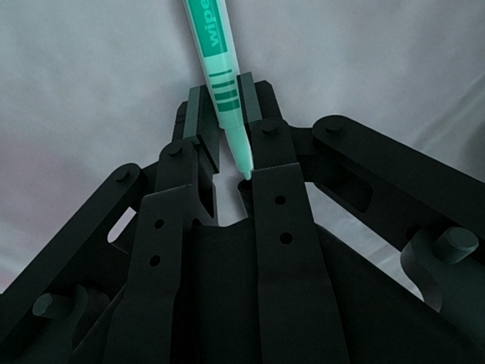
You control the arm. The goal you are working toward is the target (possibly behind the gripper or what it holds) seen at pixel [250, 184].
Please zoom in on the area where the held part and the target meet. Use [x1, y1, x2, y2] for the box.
[210, 130, 310, 230]
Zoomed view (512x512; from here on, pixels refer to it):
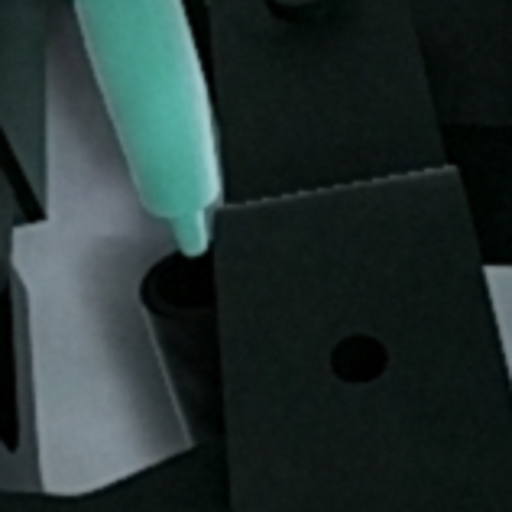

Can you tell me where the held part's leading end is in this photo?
(195, 252)

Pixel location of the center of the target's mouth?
(204, 277)

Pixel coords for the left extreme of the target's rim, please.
(154, 289)

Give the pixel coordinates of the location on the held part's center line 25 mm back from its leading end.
(149, 64)

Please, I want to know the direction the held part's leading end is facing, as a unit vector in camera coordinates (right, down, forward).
[0.21, 0.81, 0.55]

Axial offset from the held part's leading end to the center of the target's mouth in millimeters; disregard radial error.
2 mm

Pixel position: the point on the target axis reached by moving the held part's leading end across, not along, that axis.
(200, 260)

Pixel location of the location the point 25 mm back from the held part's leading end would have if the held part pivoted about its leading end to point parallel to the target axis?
(147, 63)

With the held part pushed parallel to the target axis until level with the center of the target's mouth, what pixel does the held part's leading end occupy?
(199, 268)

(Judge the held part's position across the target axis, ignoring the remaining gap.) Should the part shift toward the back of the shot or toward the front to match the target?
Toward the front

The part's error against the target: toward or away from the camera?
Away

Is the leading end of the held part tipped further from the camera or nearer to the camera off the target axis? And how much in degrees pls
Further, 1°

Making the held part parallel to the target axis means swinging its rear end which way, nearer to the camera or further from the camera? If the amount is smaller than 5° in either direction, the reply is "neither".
neither

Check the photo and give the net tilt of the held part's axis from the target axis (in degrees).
1°
